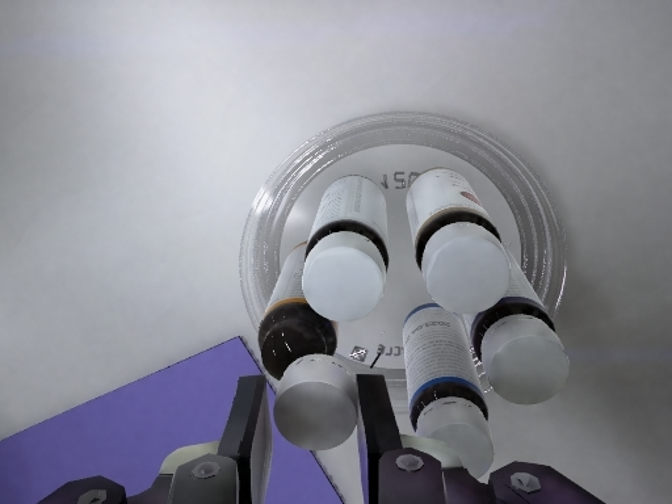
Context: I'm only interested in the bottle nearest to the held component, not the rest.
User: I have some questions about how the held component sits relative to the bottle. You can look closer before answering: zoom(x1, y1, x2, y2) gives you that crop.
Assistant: zoom(210, 250, 430, 470)
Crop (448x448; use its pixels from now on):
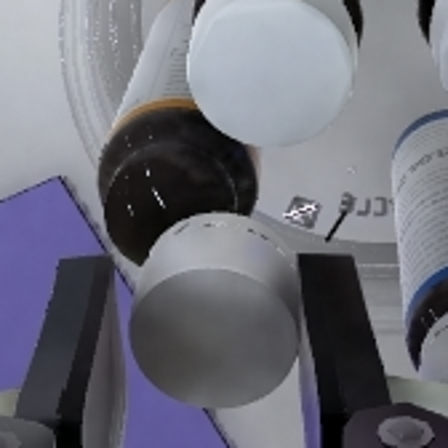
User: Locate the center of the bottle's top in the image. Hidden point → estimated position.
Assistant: (168, 218)
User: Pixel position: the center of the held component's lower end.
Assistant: (222, 278)
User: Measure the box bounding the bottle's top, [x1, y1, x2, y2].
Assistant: [104, 160, 232, 274]
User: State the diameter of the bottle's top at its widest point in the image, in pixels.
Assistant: 130
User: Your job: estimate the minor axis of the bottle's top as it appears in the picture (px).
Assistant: 113
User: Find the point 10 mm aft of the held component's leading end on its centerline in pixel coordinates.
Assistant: (215, 324)
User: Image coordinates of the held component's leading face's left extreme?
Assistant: (145, 263)
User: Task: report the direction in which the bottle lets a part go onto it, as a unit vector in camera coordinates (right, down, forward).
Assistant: [0.06, -0.34, 0.94]
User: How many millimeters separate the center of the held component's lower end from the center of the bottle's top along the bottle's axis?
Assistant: 9 mm
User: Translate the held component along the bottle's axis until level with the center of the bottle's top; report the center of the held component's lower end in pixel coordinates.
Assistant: (227, 244)
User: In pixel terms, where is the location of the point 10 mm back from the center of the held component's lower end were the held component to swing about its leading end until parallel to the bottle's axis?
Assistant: (214, 323)
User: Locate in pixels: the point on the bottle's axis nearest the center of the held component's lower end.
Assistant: (159, 251)
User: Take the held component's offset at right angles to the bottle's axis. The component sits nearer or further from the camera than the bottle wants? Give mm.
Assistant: Further, 2 mm.
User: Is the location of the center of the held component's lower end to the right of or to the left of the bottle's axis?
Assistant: right
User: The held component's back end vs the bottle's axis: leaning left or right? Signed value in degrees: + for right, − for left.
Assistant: 1
